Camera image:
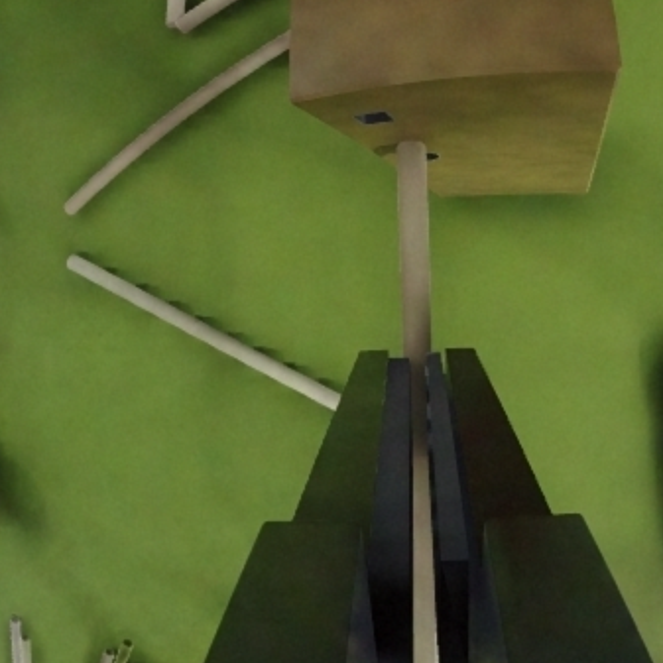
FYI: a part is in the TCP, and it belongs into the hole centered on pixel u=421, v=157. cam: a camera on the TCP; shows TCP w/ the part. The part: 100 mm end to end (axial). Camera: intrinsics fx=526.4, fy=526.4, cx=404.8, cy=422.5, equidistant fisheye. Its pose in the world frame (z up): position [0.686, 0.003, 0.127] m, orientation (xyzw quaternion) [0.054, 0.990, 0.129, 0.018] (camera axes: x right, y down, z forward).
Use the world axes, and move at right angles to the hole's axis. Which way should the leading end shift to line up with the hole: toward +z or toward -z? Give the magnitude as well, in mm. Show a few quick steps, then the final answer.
Move to the right ≈ 1.6 mm, along [-1.00, 0.08, 0.01]
Move away from the viewer ≈ 9.6 mm, along [-0.01, 0.00, -1.00]
z: 1.6 × 0.01 + 9.6 × -1.0 = -9.6 mm
Answer: -z, 9.6 mm
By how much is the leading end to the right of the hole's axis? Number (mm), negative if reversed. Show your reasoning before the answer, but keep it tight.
Leading end at x=410, y=143, hole at x=421, y=157
Gap along the axis ≈ 0.2 mm
Pushed straight in, it lands at x=410, y=142
Its miss has a component of 10.2 px to the left
Scale that way ≈ 6.56 px/mm
Offset = 10.2 / 6.56 = 1.6 mm
Answer: -1.6
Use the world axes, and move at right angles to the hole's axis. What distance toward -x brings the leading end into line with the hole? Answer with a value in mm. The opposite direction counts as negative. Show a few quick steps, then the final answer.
Move to the right ≈ 1.6 mm, along [-1.00, 0.08, 0.01]
Move away from the viewer ≈ 9.6 mm, along [-0.01, 0.00, -1.00]
x: 1.6 × -1.0 + 9.6 × -0.01 = -1.7 mm
Answer: 1.7
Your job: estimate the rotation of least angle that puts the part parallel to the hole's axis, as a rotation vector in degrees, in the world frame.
[-1, 0, 0]
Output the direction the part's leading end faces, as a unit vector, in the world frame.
[-0.08, -1.00, -0.02]
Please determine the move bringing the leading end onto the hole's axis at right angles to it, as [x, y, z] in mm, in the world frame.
[-1.6, 0.1, -9.6]
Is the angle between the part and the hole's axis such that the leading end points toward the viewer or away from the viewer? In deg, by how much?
away, 1°
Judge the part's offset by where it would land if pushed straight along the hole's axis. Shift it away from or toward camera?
Away
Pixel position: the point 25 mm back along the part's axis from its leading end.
x=416, y=312
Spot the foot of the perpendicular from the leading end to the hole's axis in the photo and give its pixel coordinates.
x=421, y=158
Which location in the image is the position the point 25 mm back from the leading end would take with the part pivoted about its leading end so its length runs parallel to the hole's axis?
x=416, y=312
